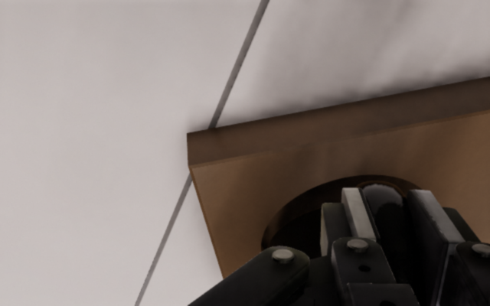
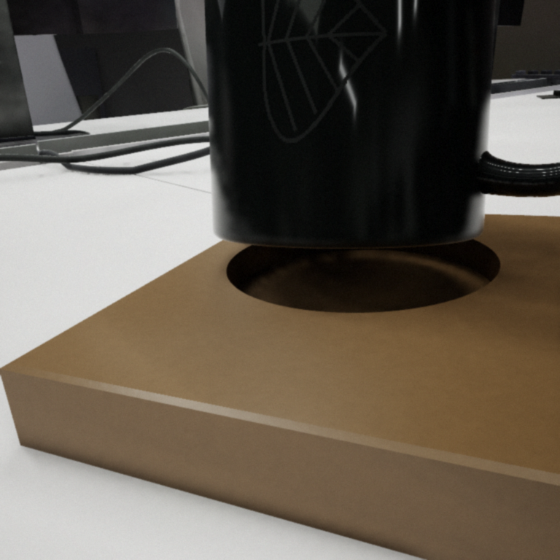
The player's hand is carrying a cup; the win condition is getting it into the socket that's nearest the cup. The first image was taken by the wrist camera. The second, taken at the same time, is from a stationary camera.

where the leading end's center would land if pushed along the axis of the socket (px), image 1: (348, 243)
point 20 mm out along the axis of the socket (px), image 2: (356, 196)
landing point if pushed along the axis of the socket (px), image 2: (345, 258)
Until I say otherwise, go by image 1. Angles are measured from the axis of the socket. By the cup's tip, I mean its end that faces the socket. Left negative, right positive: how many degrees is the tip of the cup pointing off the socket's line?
11°
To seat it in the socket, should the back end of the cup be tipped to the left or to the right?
right
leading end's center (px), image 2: (344, 233)
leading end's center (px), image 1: (353, 257)
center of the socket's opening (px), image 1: (348, 238)
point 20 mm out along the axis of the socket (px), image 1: (360, 273)
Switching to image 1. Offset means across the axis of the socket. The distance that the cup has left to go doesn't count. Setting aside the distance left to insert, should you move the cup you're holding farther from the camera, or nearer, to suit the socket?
Nearer
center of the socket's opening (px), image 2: (358, 258)
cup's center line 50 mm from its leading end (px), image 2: (345, 65)
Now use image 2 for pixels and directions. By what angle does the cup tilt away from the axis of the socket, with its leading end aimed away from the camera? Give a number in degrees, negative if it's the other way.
-11
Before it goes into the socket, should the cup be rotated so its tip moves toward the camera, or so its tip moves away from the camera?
It should be rotated so its tip moves away from the camera.
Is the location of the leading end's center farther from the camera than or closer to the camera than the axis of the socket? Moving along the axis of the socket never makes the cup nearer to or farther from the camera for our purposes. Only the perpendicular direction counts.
farther
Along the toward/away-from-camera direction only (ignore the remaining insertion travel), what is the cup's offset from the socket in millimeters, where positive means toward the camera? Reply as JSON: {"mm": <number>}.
{"mm": -1}
